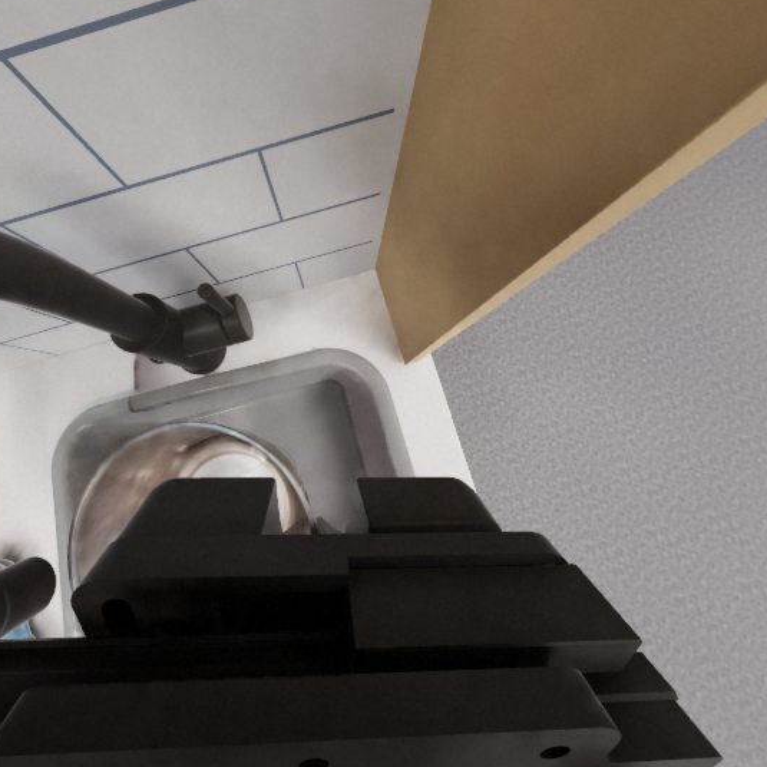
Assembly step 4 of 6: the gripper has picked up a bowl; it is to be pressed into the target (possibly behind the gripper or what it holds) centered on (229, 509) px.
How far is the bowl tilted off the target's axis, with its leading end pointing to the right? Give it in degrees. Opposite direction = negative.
+1

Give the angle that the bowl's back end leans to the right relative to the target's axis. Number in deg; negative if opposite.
-1

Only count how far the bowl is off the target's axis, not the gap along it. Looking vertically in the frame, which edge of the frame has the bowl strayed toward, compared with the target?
The top edge

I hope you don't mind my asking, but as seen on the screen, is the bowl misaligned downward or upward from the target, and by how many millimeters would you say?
Upward, 4.3 mm

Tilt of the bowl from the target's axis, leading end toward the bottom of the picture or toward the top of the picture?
up

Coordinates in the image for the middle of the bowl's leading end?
(233, 506)

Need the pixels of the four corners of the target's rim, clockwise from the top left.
(59, 428), (362, 348), (436, 607), (80, 689)

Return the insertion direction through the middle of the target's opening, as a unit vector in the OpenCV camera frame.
[0.07, 0.16, 0.98]

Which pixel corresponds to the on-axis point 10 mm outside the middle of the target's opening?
(223, 514)

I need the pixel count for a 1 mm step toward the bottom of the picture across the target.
1.6

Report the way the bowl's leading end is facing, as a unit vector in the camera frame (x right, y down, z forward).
[0.09, 0.08, 0.99]

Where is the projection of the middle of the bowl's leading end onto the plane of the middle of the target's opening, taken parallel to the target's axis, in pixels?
(238, 502)
